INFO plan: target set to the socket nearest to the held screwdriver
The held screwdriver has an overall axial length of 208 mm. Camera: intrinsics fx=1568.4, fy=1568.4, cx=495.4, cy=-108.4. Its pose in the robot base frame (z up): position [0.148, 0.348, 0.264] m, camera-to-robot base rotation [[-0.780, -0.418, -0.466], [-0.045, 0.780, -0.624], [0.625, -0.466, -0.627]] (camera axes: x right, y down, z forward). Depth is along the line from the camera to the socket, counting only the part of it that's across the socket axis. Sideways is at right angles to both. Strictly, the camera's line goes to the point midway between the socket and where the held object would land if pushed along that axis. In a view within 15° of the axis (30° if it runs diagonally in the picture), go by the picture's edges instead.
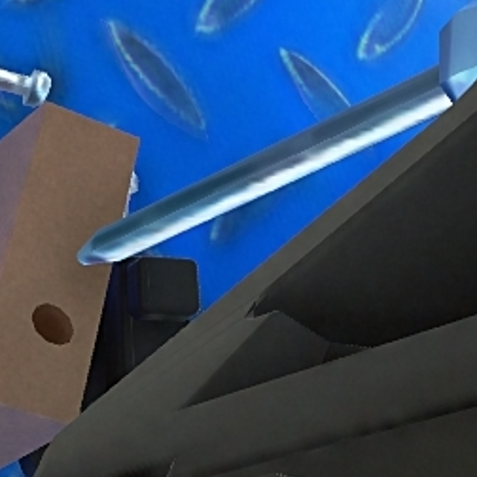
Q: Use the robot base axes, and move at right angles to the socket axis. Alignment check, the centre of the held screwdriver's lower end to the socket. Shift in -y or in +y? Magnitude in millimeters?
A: 7.6 mm +y
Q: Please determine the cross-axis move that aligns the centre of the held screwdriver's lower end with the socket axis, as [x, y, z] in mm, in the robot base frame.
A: [-1.1, 7.6, 0.0]
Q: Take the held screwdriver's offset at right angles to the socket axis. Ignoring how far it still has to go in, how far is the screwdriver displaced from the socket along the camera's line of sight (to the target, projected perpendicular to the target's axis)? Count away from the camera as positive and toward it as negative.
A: +5.0 mm
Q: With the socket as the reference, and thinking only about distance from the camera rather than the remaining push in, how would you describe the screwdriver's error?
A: Further from the camera than the target
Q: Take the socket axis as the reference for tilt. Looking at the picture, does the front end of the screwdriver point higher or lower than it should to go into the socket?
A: higher
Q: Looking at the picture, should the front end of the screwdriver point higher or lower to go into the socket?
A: lower
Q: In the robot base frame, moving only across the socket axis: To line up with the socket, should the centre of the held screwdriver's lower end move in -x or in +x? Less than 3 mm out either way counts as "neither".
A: neither
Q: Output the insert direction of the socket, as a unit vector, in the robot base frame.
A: [0.00, 0.00, -1.00]
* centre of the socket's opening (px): (52, 324)
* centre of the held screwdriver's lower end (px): (82, 257)
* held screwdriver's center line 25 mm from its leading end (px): (169, 221)
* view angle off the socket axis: 29.9 degrees
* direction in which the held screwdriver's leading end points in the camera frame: [-0.66, 0.36, 0.66]
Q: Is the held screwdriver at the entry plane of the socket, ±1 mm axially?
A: no
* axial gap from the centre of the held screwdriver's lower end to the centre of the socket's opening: 8.7 mm
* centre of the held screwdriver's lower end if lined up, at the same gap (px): (78, 307)
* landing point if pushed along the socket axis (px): (57, 275)
